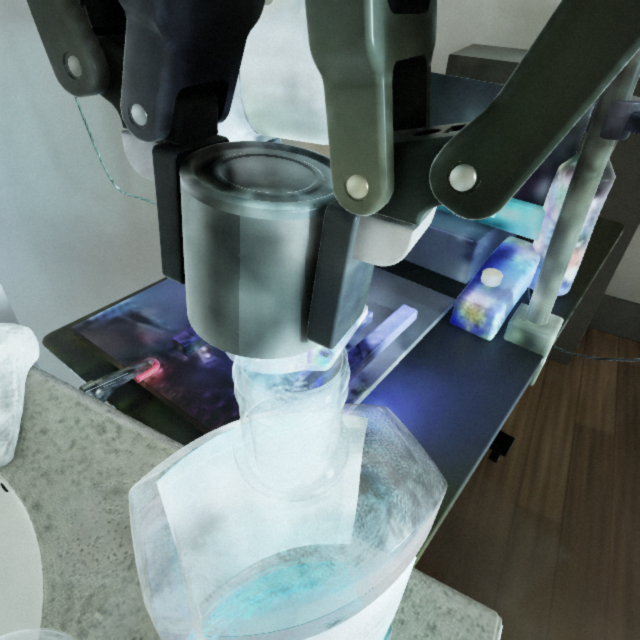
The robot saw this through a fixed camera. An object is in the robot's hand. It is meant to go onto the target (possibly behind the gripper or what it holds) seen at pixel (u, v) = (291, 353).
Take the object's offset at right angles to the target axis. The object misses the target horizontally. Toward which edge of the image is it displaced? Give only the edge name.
left

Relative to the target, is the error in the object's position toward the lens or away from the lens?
Away from the lens

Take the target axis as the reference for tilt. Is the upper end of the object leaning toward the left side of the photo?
No

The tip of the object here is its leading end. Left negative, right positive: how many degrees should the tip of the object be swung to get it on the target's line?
4°
